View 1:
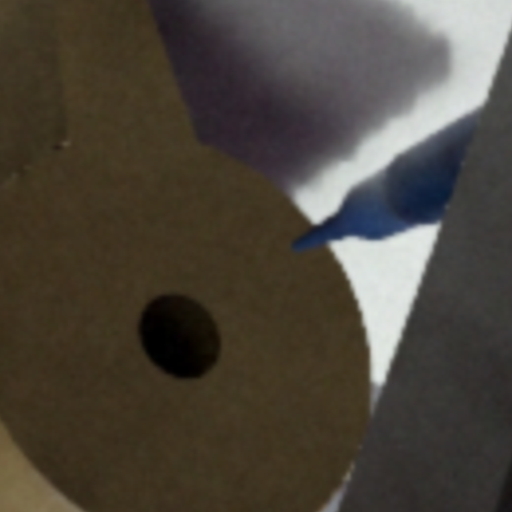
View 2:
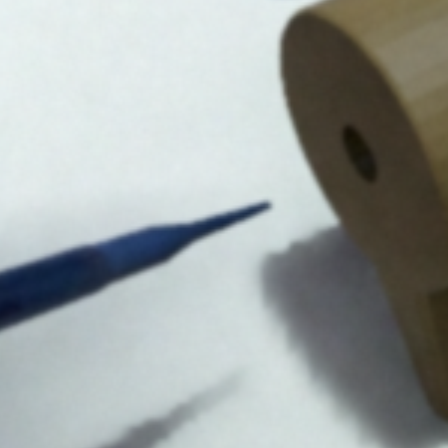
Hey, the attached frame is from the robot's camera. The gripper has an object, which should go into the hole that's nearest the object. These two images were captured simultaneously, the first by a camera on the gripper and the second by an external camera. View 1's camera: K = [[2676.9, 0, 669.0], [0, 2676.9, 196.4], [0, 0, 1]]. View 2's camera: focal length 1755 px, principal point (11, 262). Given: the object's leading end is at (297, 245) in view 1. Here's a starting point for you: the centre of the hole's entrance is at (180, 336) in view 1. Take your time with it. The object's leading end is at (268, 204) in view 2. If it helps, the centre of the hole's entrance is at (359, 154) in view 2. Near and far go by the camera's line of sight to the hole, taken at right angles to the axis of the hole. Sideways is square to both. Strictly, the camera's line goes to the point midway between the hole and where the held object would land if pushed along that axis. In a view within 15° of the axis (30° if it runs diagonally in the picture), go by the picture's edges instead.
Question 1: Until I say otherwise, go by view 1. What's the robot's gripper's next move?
Swing the object's tail end 4° toward the top of the picture and 17° further from the camera, pivoting on its leading end. Shift the object 7 mm nearer to the camera. Then slide it straight in.
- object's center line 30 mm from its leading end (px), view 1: (437, 178)
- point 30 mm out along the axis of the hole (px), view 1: (369, 195)
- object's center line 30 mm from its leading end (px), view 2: (65, 278)
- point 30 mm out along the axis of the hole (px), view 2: (140, 261)
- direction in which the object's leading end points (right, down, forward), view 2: [0.85, -0.30, 0.43]
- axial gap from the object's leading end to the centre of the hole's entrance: 11 mm
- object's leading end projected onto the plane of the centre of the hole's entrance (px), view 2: (344, 168)
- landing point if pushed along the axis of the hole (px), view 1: (233, 293)
